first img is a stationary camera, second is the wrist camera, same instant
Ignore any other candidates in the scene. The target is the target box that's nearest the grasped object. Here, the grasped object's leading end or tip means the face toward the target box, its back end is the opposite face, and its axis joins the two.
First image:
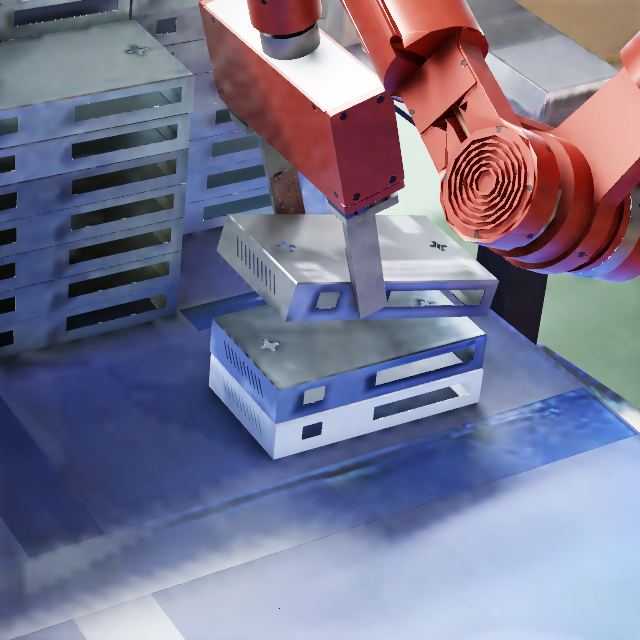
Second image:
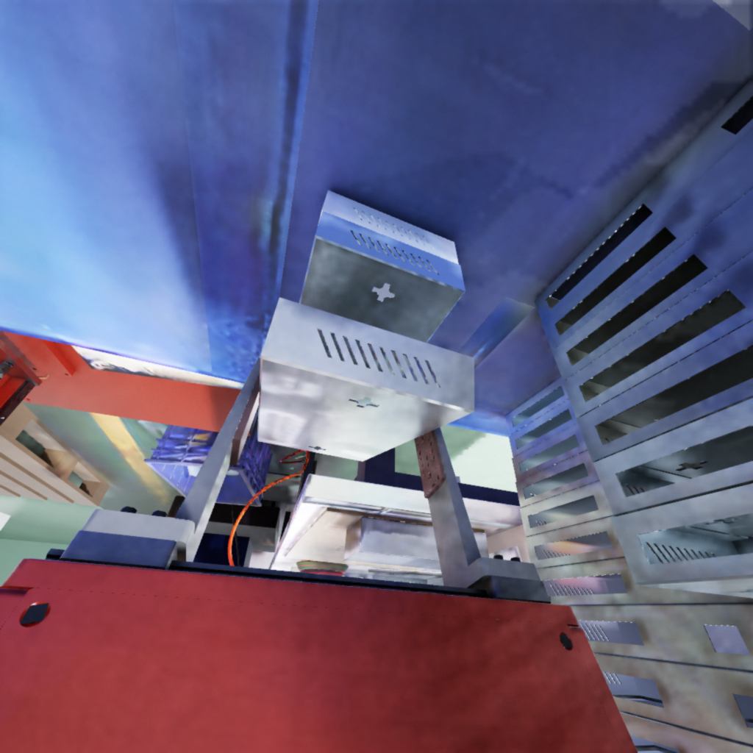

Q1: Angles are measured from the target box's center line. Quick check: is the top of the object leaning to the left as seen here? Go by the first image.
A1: No.
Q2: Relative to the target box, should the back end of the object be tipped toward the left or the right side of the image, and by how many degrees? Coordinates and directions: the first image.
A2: Toward the left side, 11 degrees
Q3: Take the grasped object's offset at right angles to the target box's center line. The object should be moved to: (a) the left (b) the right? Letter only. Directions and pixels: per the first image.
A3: b
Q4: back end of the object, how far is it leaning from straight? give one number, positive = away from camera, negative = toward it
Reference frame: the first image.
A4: +7°
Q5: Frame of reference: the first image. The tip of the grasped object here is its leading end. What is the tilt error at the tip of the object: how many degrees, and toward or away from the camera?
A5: 7° toward the camera
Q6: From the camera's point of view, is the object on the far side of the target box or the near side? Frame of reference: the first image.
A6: The near side
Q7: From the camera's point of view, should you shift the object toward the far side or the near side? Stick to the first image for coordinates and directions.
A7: The far side
